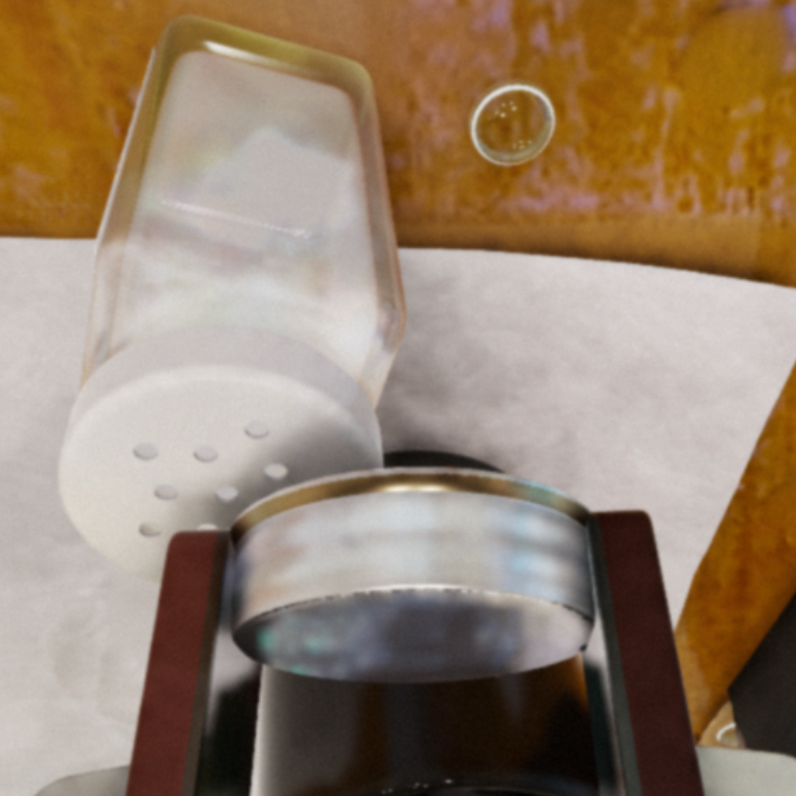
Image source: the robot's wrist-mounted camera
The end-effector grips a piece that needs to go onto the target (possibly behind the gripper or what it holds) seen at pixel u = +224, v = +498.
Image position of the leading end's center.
[414, 540]

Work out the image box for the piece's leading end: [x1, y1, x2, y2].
[229, 464, 599, 594]

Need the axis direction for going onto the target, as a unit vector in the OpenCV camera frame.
[-0.08, -0.67, 0.74]

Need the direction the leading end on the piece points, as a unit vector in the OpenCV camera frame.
[-0.02, -0.89, 0.45]

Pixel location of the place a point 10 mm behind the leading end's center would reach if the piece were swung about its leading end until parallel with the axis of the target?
[422, 607]

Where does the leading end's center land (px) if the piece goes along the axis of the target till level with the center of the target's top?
[407, 488]

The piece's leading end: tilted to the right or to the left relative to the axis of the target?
right

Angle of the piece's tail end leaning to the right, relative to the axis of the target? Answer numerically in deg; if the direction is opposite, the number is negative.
-2

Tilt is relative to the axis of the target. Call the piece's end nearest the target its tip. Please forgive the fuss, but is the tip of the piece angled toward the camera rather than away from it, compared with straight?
Yes

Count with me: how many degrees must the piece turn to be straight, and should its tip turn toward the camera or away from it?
21 degrees, away from the camera.
